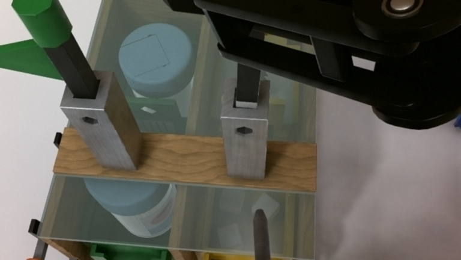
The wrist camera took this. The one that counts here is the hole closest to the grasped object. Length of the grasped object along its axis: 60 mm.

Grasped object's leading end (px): [259, 210]
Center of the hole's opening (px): [244, 131]
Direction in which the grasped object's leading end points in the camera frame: [-0.01, -0.70, 0.71]
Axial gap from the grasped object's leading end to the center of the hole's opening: 34.8 mm
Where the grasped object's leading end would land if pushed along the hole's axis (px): [264, 135]
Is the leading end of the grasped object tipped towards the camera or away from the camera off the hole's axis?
Away
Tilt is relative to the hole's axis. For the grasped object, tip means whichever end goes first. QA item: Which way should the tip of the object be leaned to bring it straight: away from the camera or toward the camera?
The tip should be leaned 18° toward the camera.
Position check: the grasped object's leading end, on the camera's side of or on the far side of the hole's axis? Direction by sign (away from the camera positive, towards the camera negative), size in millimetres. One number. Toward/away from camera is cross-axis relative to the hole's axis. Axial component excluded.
1.8
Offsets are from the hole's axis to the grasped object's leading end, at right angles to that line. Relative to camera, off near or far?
Far
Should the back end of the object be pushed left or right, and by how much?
Left, 6°
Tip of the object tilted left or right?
Left
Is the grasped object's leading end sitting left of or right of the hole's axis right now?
Right
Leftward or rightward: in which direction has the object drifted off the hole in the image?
Rightward
